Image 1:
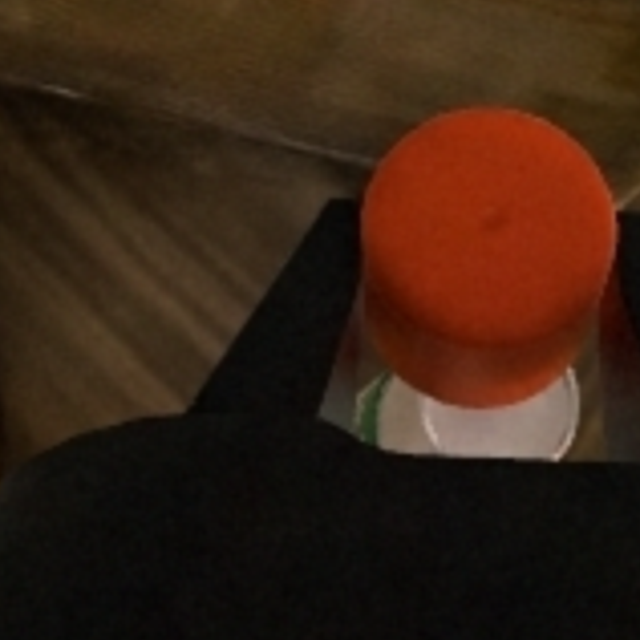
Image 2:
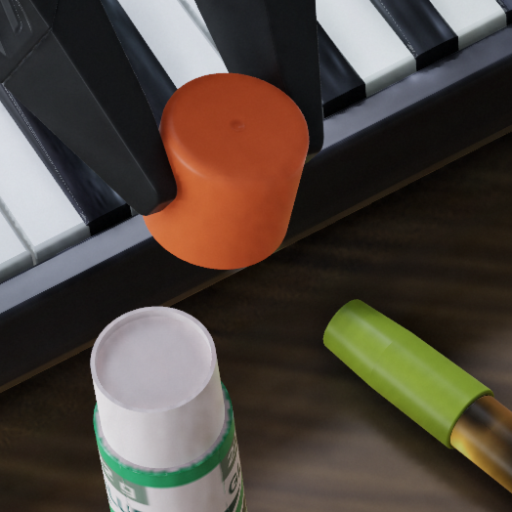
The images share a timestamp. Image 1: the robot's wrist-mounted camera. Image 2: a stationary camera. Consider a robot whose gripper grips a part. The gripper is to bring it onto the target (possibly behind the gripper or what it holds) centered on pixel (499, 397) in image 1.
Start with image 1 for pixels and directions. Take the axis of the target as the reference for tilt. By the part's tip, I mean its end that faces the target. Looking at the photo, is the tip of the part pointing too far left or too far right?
It's pointing too far right.

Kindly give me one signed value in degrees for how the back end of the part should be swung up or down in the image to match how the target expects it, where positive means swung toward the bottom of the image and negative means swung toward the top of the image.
+2.3°

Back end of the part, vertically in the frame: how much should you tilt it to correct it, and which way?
2.3°, down

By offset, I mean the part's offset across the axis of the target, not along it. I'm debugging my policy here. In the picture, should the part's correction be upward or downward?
Downward

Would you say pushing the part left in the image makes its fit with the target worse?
Yes

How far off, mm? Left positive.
15.0 mm

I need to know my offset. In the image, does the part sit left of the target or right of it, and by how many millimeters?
Left of it, 15.0 mm
